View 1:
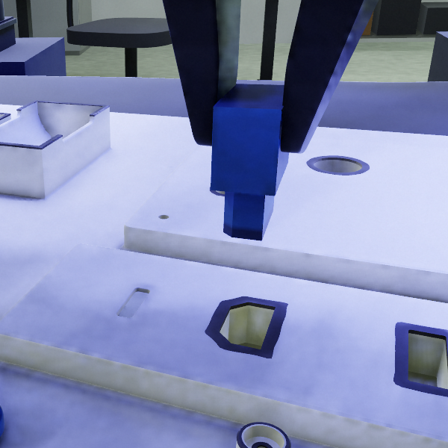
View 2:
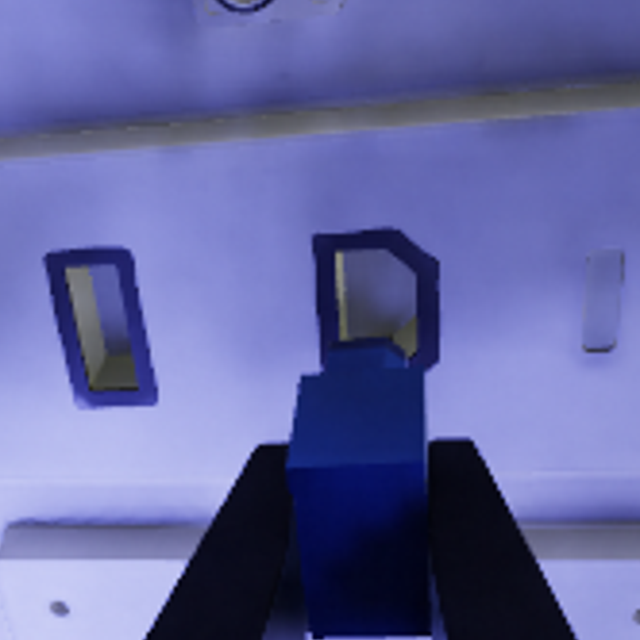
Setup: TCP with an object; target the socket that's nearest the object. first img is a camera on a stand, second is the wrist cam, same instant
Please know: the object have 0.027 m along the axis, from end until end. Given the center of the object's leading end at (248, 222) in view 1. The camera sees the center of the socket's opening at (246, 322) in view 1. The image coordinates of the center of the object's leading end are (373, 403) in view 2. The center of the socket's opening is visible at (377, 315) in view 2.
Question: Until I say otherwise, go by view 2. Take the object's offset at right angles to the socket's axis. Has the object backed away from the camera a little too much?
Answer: No

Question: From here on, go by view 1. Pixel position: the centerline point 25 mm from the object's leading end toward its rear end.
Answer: (255, 103)

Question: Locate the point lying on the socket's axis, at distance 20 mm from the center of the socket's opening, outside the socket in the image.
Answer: (252, 244)

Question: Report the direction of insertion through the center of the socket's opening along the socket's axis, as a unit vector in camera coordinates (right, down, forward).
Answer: [0.05, 0.90, 0.42]

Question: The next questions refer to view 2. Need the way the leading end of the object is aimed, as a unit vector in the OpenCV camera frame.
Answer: [0.17, -0.60, 0.78]

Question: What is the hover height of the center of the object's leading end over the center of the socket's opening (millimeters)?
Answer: 26 mm

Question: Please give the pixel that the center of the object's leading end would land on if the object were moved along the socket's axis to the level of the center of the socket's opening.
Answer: (381, 295)

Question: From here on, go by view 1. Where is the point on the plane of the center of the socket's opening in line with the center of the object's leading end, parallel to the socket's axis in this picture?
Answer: (240, 328)
